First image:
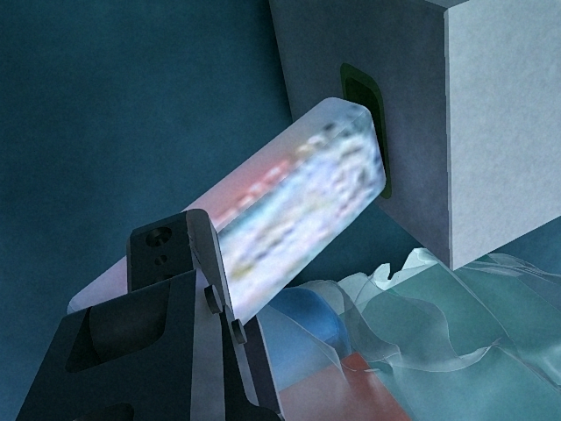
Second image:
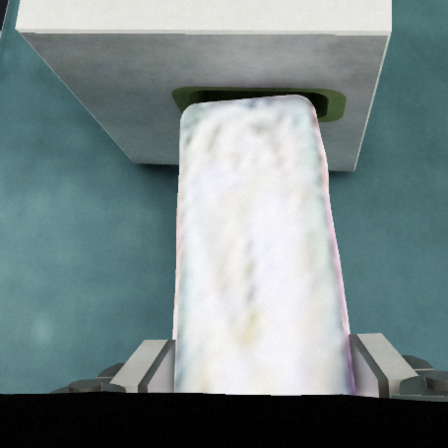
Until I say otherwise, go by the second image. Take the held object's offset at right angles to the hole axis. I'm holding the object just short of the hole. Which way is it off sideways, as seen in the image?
Left.
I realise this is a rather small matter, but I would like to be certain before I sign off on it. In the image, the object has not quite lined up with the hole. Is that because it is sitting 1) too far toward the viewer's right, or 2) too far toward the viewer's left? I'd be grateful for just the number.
2
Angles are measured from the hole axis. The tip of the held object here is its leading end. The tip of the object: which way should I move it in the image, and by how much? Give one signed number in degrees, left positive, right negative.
-5.8°
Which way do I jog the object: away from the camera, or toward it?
away
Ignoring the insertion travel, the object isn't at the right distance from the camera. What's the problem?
It's too close to the camera.
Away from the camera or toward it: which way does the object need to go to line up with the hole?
away
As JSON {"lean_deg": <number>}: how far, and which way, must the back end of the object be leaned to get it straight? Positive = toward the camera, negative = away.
{"lean_deg": -17.3}
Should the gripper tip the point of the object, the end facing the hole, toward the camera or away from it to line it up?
Toward the camera
